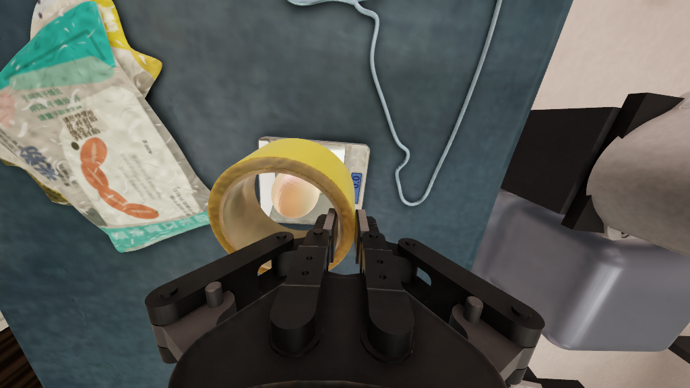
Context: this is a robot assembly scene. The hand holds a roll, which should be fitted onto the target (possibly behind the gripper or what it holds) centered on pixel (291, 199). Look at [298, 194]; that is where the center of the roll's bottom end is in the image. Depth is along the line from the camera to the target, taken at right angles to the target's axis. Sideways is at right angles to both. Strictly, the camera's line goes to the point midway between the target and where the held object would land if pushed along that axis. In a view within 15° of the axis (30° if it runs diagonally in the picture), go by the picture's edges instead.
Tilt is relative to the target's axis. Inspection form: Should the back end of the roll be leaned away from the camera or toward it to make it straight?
The back end should be leaned 7.5° toward the camera.

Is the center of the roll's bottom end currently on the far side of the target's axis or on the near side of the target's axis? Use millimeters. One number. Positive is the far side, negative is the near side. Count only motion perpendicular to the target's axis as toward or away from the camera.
-11.7

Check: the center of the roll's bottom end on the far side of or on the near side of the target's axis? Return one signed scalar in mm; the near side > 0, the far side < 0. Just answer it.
11.7

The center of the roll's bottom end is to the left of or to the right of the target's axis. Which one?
Right
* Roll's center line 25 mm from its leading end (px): [291, 208]
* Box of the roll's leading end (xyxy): [242, 138, 354, 238]
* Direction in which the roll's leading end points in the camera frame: [0.04, -0.44, 0.90]
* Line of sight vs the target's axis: 24.4°
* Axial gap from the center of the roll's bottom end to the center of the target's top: 8.2 mm
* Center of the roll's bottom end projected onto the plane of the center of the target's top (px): [300, 191]
